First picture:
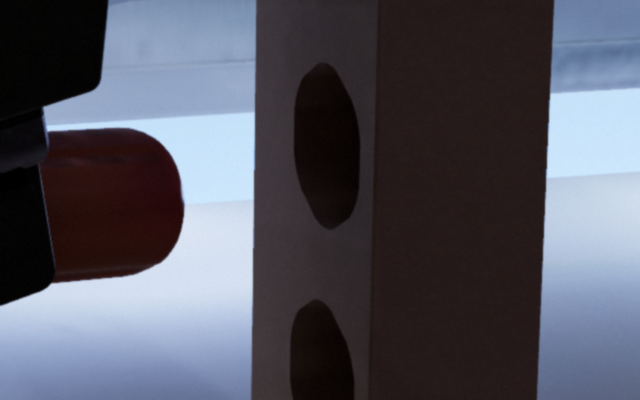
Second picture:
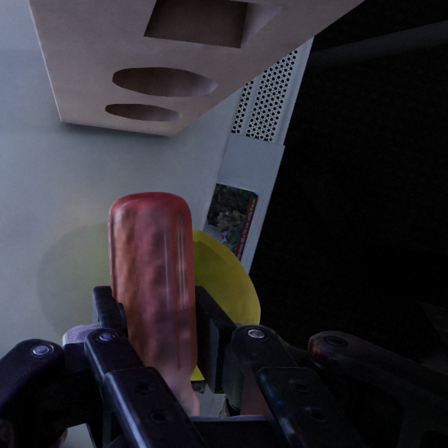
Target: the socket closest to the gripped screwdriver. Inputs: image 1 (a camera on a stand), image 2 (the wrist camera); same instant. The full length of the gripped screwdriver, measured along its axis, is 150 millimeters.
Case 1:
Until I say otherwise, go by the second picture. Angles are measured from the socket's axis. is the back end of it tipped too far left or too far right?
right
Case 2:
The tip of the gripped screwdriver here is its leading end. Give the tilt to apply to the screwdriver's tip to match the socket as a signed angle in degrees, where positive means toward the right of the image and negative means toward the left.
+11.3°
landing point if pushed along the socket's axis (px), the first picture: (327, 184)
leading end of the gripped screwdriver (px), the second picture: (147, 192)
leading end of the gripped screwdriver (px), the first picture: (164, 198)
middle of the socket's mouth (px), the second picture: (163, 83)
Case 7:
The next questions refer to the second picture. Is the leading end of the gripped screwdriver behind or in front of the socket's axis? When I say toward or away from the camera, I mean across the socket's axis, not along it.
behind
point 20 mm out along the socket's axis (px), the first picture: (234, 154)
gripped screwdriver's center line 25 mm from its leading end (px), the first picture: (52, 207)
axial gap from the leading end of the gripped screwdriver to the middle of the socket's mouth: 35.2 mm
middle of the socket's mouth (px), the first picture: (325, 146)
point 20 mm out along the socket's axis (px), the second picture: (153, 145)
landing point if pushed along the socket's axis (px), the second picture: (163, 89)
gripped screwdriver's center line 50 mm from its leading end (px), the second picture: (154, 335)
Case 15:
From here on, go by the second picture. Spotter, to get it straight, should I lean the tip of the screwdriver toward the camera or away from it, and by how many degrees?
Toward the camera, 2.3°
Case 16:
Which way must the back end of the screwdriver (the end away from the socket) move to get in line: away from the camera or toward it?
Away from the camera
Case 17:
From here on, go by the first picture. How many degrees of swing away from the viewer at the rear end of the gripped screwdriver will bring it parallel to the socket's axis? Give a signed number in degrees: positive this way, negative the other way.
11.5
